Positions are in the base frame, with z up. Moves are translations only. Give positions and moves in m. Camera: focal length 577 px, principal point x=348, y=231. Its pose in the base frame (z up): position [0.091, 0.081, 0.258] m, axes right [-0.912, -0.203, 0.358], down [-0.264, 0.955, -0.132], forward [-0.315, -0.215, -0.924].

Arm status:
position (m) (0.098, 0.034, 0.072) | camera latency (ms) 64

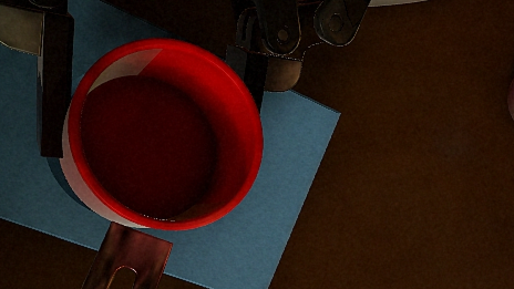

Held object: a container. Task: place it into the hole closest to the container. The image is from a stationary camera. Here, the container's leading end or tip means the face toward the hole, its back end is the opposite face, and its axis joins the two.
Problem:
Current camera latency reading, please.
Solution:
64 ms
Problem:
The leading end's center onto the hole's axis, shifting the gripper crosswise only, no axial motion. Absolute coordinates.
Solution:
(0.105, 0.035, 0.072)
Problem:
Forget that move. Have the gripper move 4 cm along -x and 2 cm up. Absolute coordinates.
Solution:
(0.058, 0.034, 0.092)
